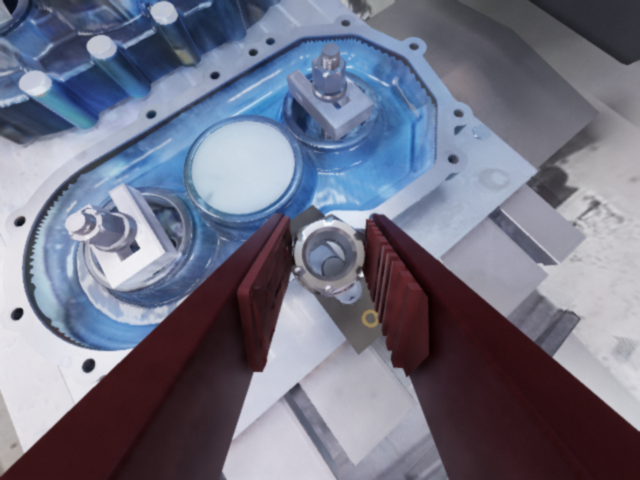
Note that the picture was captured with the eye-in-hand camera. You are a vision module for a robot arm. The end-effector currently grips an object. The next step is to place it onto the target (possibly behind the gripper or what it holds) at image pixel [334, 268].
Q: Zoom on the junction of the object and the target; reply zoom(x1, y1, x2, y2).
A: zoom(280, 210, 390, 320)
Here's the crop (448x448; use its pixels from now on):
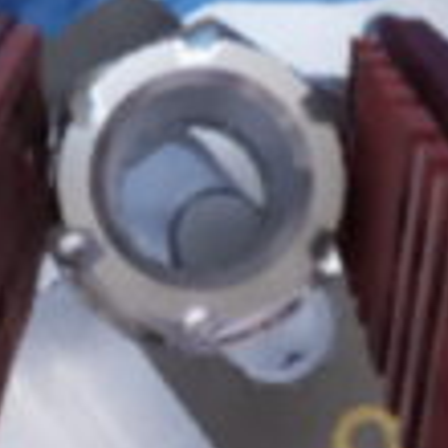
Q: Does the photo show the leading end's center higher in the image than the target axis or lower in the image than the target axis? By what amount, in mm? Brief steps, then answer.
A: Leading end at [192, 198], target at [221, 238]
Gap along the axis ≈ 26.7 mm
Pushed straight on, it lands at [188, 223]
Its miss has a component of 15.2 px toward the top of the picture
Scale that way ≈ 7.22 px/mm
Offset = 15.2 / 7.22 = 2.1 mm
So: 2.1 mm higher
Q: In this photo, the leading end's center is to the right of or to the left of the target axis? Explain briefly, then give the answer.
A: Leading end at [192, 198], target at [221, 238]
Gap along the axis ≈ 26.7 mm
Pushed straight on, it lands at [188, 223]
Its miss has a component of 32.6 px to the left
Scale that way ≈ 7.19 px/mm
Offset = 32.6 / 7.19 = 4.5 mm
So: Left
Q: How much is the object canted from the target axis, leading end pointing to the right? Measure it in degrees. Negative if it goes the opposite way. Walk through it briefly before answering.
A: Leading end at [192, 198]
20 mm back along its center line: [198, 182]
If it were straight, that would be at [197, 167]
The difference has a component of 1.5 px to the right
At about 11.92 px/mm, that's 1.5 / 11.92 = 0.1 mm
Its upper end leans asin(0.1 / 20) = 0° that way
So: 0
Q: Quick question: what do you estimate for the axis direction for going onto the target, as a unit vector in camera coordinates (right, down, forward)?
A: [0.01, 0.22, 0.98]
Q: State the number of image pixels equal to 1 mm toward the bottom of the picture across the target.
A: 7.2
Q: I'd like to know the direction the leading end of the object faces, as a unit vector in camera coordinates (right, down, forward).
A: [0.01, 0.16, 0.99]
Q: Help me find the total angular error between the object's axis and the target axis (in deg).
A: 4
